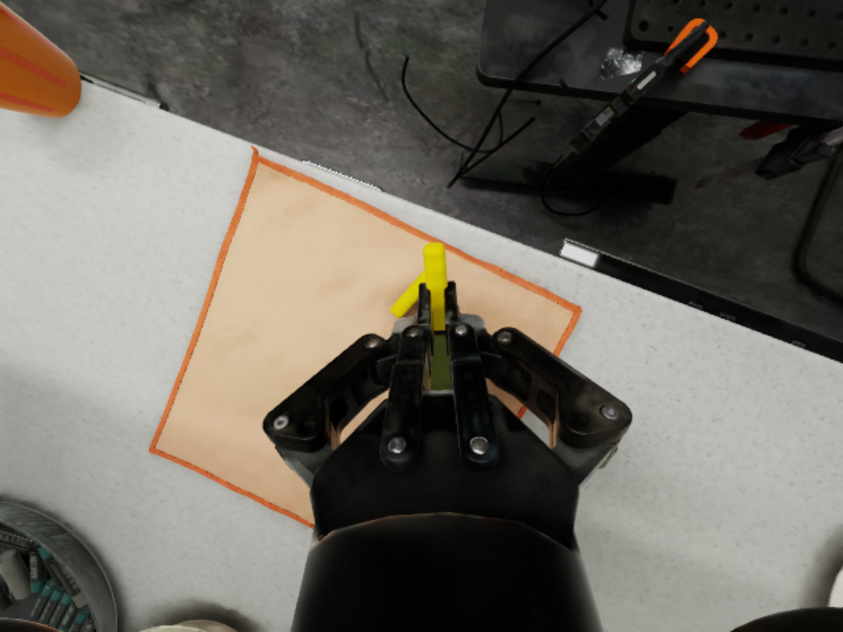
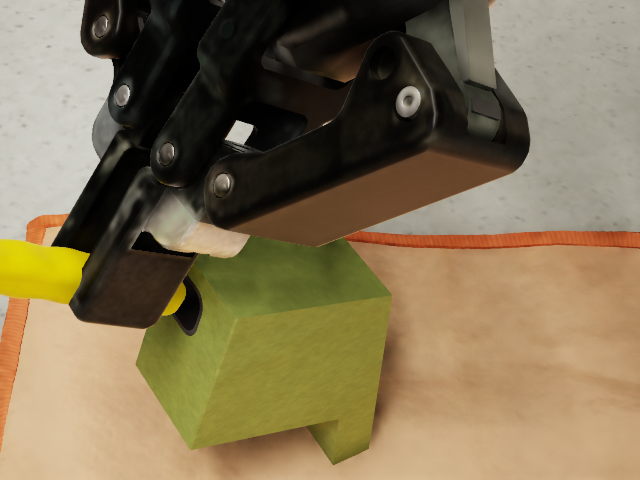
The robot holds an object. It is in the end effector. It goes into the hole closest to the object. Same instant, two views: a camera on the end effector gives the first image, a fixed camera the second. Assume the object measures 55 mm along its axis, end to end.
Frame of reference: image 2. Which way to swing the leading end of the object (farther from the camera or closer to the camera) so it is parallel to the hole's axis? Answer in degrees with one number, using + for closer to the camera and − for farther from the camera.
11

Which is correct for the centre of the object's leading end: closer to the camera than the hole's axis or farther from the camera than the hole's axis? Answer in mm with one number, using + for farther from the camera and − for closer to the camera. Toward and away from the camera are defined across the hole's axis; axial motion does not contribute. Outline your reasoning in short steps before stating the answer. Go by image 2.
Image 2: leading end at (175, 291), hole at (185, 303)
Image 1: leading end at (440, 327), hole at (441, 330)
Let g be the gap along the axis, d the offset away from image 2's camera, and s the offset downward in image 2
s ≈ -2.9 mm
In image 2 it looks 1.8 mm out along the axis: 0.87 g + 0.5 d = 1.8
In image 1 it looks -0.2 mm across the axis (right is positive): 0.74 d - 0.67 s = -0.2
Solving: g = 3.7 mm, d = -2.9 mm
Answer: -2.9

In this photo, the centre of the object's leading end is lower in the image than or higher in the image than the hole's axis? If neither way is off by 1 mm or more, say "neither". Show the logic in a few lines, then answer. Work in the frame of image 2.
Leading end at (175, 291), hole at (185, 303)
Gap along the axis ≈ 3.7 mm
Pushed straight in, it lands at (189, 289)
Its miss has a component of 12.5 px up in the image
Scale that way ≈ 4.27 px/mm
Offset = 12.5 / 4.27 = 2.9 mm
Answer: Higher

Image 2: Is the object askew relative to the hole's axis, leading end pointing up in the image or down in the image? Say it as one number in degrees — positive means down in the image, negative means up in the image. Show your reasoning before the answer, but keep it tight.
Leading end at (175, 291)
30 mm back along its center line: (70, 276)
If it were straight, that would be at (57, 307)
The difference has a component of 29.1 px up in the image
At about 4.58 px/mm, that's 29.1 / 4.58 = 6.4 mm
Its tail end leans asin(6.4 / 30) = 12° that way, so its leading end points down in the image
Answer: 12
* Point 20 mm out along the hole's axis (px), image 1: (438, 299)
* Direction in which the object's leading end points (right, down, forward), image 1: [0.10, 0.77, 0.64]
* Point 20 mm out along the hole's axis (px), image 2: (109, 313)
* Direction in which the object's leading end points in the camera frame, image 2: [0.69, 0.14, 0.71]
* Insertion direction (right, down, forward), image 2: [0.81, -0.10, 0.58]
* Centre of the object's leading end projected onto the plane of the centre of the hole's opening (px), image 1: (441, 333)
